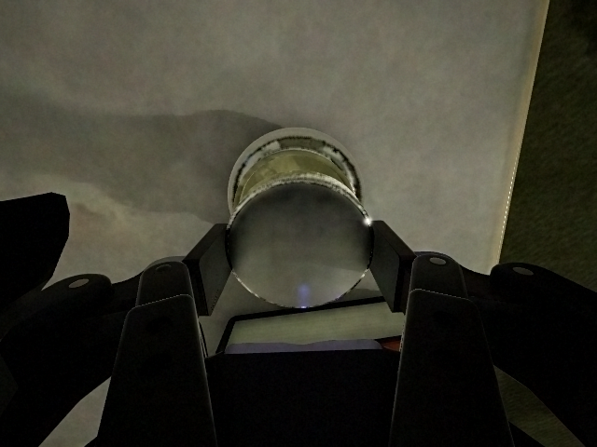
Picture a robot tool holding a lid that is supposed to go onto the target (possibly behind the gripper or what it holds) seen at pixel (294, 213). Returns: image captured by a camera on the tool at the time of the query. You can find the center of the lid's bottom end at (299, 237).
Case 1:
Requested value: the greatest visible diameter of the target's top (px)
124 px
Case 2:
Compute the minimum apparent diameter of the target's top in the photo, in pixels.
117 px
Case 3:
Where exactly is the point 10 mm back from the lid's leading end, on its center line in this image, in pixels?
(299, 248)
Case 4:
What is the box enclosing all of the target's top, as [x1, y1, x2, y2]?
[233, 149, 356, 268]
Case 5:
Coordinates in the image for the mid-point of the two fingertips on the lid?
(299, 238)
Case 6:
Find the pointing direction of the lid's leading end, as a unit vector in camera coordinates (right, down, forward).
[0.00, -0.42, 0.91]
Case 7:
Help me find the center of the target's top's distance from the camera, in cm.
12.3 cm
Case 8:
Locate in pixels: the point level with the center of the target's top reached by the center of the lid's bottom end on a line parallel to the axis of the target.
(299, 229)
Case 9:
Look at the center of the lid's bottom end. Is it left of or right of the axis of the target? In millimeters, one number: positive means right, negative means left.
3.2
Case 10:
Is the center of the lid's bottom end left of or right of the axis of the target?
right
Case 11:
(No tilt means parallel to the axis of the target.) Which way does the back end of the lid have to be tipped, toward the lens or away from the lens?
Toward the lens
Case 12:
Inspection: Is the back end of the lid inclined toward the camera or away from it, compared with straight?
The back end is inclined 5° away from the camera.
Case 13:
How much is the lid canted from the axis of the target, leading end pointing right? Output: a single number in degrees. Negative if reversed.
-2
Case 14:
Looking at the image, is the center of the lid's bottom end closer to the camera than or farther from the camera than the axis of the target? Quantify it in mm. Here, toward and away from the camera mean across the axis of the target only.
farther, 7.9 mm
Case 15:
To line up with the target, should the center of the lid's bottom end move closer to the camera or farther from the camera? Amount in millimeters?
closer, 7.9 mm
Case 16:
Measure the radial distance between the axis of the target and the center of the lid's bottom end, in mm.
8.5 mm
